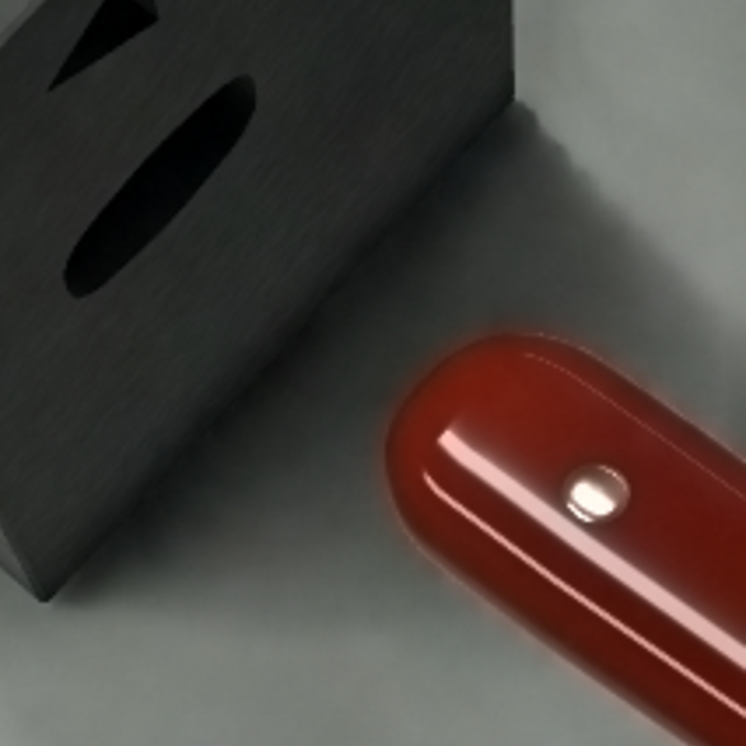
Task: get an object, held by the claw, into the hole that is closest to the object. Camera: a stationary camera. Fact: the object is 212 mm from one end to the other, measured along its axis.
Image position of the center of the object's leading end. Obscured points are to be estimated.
[419, 390]
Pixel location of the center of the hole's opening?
[161, 187]
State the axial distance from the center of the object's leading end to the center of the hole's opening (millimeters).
25.1
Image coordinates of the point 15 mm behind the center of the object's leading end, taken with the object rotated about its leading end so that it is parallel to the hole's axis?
[583, 520]
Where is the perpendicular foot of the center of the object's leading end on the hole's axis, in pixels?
[418, 390]
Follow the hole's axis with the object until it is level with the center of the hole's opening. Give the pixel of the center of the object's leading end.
[162, 188]
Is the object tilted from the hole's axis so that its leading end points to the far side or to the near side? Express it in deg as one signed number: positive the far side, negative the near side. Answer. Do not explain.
9
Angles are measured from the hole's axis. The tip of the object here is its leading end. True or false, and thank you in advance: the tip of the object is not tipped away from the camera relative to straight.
False
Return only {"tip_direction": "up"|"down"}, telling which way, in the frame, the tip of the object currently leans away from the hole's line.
{"tip_direction": "down"}
